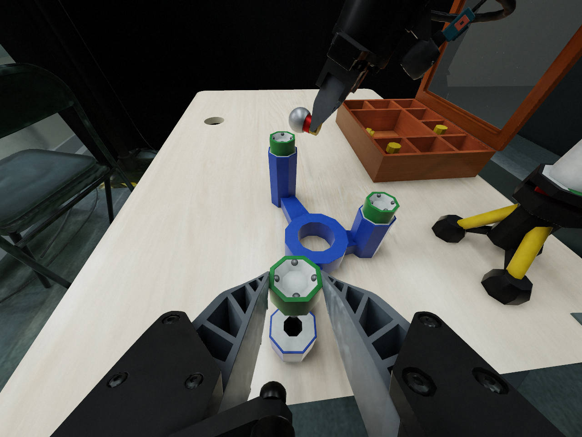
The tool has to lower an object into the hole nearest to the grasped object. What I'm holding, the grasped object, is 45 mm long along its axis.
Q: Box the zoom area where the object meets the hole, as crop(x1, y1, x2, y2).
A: crop(240, 240, 340, 340)
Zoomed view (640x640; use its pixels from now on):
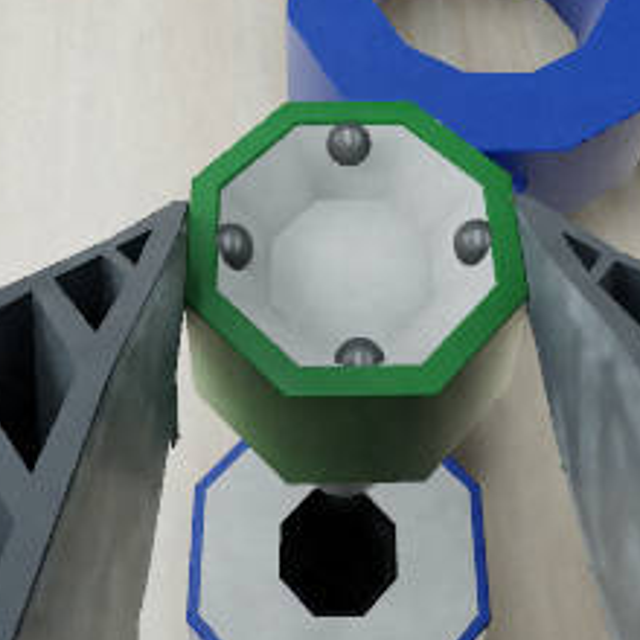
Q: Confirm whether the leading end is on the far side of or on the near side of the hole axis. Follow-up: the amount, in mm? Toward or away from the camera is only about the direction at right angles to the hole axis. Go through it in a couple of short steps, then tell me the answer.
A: Leading end at (343, 453), hole at (338, 550)
Gap along the axis ≈ 19.5 mm
Pushed straight in, it lands at (339, 507)
Its miss has a component of 43.6 px to the far side
Scale that way ≈ 8.81 px/mm
Offset = 43.6 / 8.81 = 4.9 mm
Answer: 4.9 mm to the far side
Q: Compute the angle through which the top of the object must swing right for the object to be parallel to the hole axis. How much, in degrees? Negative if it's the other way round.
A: 1
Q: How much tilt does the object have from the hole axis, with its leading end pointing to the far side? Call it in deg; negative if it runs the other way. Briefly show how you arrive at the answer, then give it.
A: Leading end at (343, 453)
30 mm back along its center line: (350, 318)
If it were straight, that would be at (351, 346)
The difference has a component of 28.5 px to the far side
At about 10.12 px/mm, that's 28.5 / 10.12 = 2.8 mm
Its top leans asin(2.8 / 30) = 5° that way, so its leading end points to the near side
Answer: -5
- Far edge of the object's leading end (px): (347, 408)
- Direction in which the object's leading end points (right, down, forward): [-0.01, 0.74, 0.67]
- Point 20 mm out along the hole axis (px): (342, 498)
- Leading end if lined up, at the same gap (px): (342, 500)
